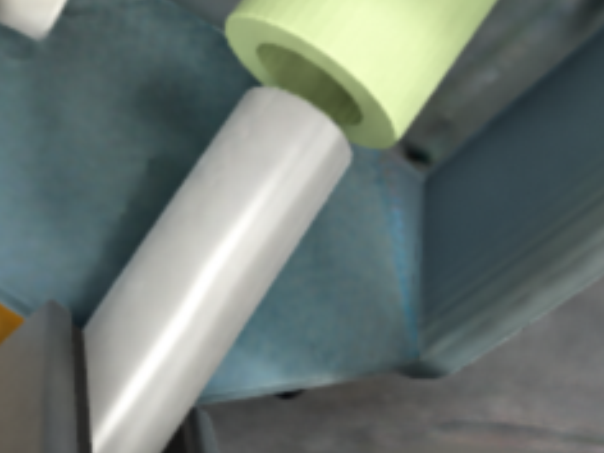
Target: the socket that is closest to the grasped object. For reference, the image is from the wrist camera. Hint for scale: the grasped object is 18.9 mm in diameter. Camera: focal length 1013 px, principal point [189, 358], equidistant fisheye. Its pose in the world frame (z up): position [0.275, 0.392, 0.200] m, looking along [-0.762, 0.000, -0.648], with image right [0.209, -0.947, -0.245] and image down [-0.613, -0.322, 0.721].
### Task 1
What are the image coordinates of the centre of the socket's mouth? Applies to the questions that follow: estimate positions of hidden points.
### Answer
[309, 84]
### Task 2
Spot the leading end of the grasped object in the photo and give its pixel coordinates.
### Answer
[300, 123]
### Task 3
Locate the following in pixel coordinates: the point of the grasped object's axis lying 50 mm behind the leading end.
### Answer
[117, 398]
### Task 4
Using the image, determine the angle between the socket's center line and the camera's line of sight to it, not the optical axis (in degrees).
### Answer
72°
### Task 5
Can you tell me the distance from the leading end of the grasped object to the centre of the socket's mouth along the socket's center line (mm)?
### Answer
6.3 mm
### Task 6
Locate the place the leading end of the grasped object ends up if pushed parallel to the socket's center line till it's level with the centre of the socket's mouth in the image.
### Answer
[324, 91]
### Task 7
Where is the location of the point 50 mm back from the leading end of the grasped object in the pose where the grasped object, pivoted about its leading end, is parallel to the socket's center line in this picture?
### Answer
[106, 391]
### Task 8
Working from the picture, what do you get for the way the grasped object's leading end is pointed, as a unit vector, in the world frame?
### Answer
[0.52, -0.25, -0.82]
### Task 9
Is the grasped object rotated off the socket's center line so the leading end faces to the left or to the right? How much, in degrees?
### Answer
left, 2°
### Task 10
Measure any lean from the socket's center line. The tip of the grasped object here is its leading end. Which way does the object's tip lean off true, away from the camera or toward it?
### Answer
Away
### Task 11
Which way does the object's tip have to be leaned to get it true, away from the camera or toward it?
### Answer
Toward
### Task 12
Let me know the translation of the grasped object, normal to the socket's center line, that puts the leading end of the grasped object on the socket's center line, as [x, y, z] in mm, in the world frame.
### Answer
[-0.7, 2.5, -1.5]
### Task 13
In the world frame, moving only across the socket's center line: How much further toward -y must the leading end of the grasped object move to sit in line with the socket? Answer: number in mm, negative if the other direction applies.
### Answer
-2.5
